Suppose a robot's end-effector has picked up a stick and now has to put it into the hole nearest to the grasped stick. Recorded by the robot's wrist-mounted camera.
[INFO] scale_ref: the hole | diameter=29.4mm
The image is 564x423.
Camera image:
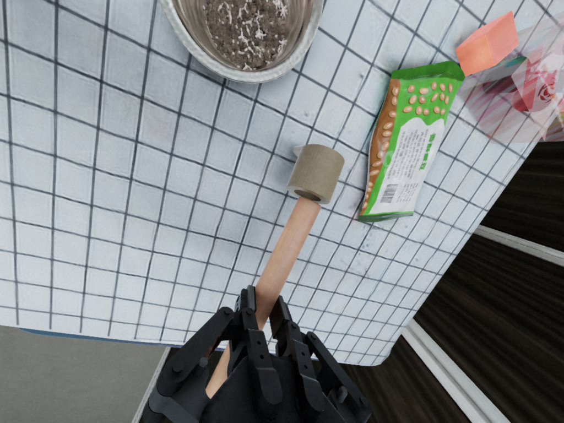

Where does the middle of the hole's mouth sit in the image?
[307, 195]
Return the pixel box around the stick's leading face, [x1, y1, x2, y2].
[299, 195, 321, 206]
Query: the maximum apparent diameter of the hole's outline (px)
28
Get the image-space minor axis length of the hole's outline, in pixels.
6
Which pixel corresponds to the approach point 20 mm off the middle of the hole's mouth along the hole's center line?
[300, 213]
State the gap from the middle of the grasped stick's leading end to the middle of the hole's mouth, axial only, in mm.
3.3
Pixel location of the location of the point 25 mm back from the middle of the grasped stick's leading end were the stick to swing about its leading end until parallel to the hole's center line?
[302, 223]
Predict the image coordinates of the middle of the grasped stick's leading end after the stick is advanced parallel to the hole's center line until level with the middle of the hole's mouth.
[311, 198]
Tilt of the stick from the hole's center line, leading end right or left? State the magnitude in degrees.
5 degrees right
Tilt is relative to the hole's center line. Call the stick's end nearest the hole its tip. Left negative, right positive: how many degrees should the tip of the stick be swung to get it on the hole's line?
-5°
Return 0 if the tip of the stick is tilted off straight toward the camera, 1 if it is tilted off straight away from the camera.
0
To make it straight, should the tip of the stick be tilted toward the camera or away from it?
The tip should be tilted 4° away from the camera.
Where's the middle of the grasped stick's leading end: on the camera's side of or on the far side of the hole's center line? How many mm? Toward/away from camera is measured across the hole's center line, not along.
Unclear from this view: probably between 5.0 mm to the camera's side and 15.0 mm to the far side. I'd look again from closer, or from another side.
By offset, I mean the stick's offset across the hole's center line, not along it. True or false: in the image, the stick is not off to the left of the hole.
True
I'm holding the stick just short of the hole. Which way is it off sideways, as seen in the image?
Right.
